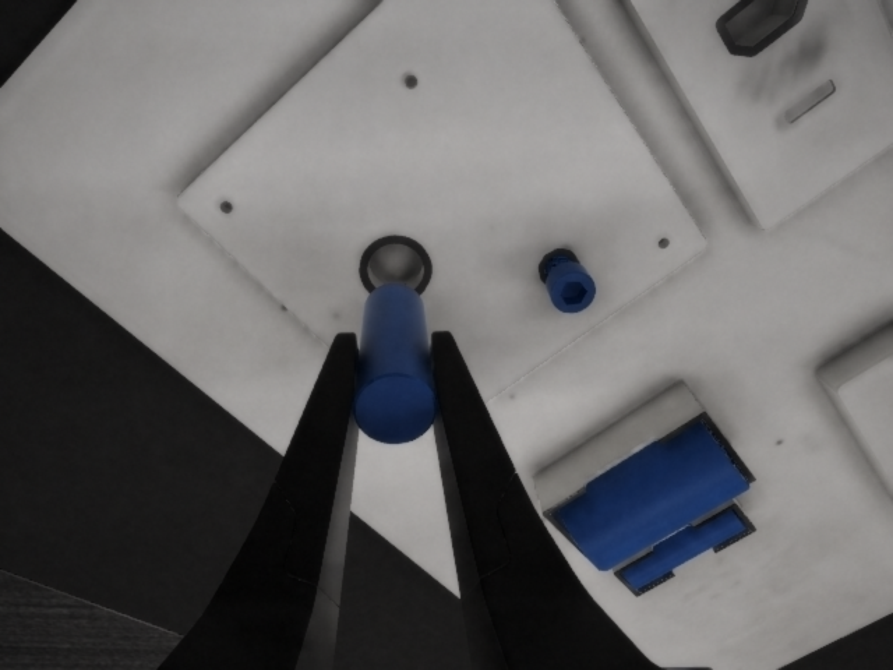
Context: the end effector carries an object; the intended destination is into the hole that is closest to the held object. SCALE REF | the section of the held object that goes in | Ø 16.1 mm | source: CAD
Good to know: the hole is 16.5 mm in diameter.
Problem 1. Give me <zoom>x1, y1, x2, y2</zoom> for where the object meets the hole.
<zoom>230, 150, 520, 440</zoom>
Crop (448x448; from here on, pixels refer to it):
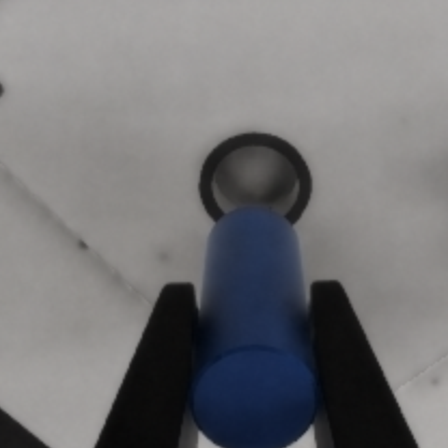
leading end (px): x=253, y=249
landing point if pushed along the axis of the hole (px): x=254, y=194

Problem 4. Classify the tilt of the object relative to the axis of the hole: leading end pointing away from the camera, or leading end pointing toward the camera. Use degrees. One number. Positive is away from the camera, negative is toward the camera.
+3.4

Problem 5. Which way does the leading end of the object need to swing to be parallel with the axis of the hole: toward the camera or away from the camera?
toward

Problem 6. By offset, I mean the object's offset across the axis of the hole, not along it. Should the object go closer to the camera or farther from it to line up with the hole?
Closer

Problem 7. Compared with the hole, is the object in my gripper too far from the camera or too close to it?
It's too far from the camera.
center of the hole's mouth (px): x=255, y=186
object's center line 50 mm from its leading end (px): x=257, y=401
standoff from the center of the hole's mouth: 2.46 cm
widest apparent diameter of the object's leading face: 94 px
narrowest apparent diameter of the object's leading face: 86 px
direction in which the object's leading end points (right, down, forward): [-0.09, -0.41, 0.91]
